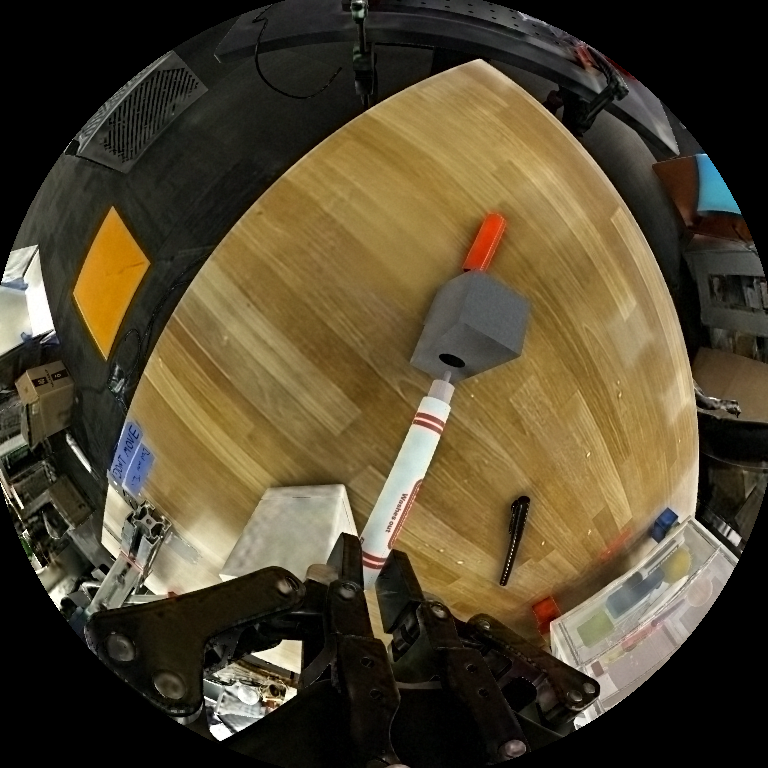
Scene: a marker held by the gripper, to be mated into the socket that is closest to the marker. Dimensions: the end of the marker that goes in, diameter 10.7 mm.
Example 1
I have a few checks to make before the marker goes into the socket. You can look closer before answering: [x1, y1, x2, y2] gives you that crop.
[380, 350, 500, 470]
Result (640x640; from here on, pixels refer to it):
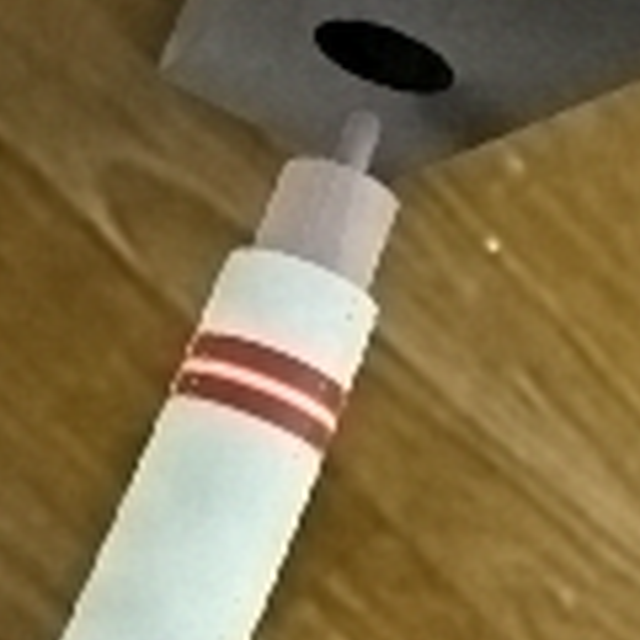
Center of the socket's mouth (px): (383,57)
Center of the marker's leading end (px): (368,112)
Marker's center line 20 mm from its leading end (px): (292,311)
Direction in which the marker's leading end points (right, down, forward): [0.40, -0.87, 0.27]
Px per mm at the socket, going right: 11.1
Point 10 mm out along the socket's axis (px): (348,156)
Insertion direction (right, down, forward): [0.39, -0.89, 0.22]
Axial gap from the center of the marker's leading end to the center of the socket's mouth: 4 mm
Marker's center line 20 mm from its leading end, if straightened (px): (293,315)
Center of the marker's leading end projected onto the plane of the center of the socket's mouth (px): (383,71)

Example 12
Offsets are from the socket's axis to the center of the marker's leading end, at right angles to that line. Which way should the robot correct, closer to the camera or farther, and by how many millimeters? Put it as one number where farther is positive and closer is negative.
-3 mm

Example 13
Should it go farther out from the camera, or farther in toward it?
Farther in toward the camera, 3 mm.

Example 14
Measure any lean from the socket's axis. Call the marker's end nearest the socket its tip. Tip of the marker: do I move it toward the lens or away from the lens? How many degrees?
Toward the lens, 3°

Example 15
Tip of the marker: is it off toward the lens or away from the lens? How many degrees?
Away from the lens, 3°

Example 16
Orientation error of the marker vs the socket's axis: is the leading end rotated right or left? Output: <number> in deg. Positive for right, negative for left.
1
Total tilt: 3°
